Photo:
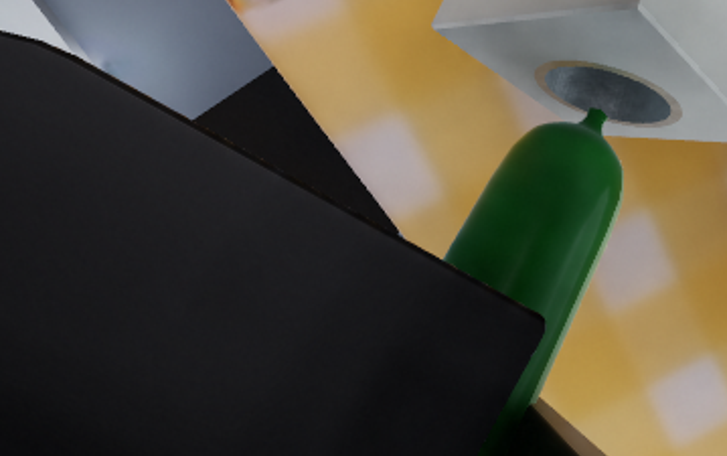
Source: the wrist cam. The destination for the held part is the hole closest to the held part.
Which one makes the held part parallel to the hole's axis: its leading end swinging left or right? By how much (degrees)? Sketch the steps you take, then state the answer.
Leading end at [600, 109]
30 mm back along its center line: [514, 276]
If it were straight, that would be at [547, 290]
The difference has a component of 35.5 px left
At about 6.58 px/mm, that's 35.5 / 6.58 = 5.4 mm
Its rear end leans asin(5.4 / 30) = 10° that way, so its leading end points right
Answer: Left, 10°
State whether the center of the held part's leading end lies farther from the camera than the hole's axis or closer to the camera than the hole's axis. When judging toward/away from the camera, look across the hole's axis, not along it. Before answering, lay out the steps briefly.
Leading end at [600, 109], hole at [607, 96]
Gap along the axis ≈ 1.2 mm
Pushed straight in, it lands at [602, 103]
Its miss has a component of 7.4 px farther from the camera
Scale that way ≈ 1.96 px/mm
Offset = 7.4 / 1.96 = 3.8 mm
Answer: Farther
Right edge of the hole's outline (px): [669, 115]
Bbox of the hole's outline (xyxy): [544, 66, 671, 123]
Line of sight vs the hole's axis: 70°
